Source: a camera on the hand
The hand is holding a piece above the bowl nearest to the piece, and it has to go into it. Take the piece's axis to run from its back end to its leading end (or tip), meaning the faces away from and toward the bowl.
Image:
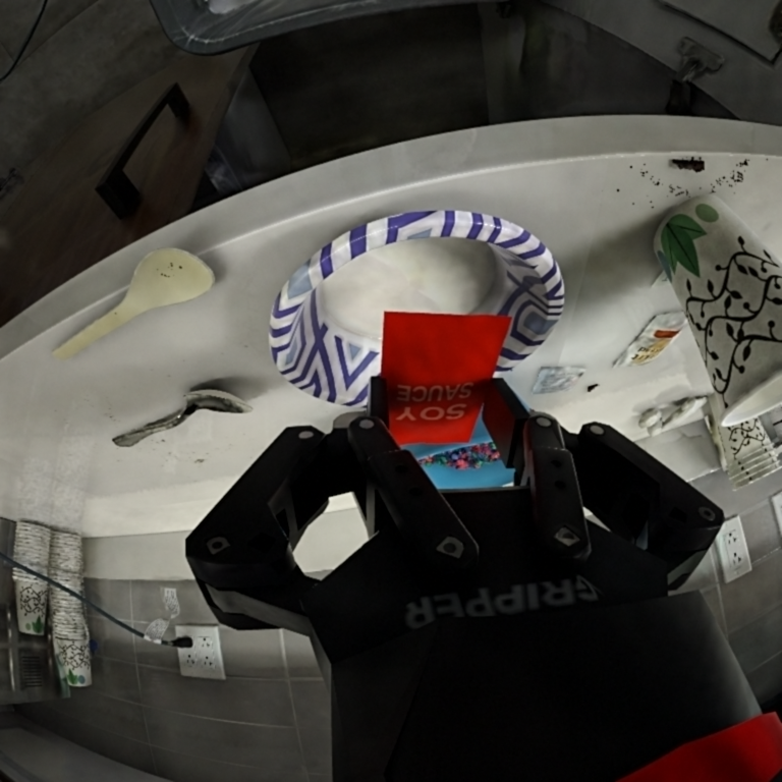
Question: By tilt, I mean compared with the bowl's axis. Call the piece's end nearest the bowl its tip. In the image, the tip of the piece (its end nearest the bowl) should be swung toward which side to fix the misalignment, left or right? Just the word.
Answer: left

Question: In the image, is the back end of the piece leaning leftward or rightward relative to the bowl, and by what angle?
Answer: Leftward, 3.8°

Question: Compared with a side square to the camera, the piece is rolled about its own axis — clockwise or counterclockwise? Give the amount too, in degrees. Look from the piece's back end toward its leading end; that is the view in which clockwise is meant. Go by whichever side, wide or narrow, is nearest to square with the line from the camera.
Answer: Clockwise, 12.8 degrees

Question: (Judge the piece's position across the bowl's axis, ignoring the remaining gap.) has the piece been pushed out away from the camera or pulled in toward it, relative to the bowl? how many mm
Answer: pulled in toward the camera, 12 mm

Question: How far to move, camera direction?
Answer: 12 mm away from the camera.

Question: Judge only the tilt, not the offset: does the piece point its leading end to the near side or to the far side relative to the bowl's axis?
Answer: Far side

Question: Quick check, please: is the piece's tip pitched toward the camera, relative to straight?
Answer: No

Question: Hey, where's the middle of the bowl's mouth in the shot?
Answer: [423, 339]

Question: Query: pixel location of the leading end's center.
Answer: [434, 390]

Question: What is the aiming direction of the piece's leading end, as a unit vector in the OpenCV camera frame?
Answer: [-0.04, -0.78, 0.63]

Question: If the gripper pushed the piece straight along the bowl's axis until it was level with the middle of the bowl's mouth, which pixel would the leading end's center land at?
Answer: [419, 326]

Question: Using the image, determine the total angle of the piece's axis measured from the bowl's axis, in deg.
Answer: 12.7 degrees
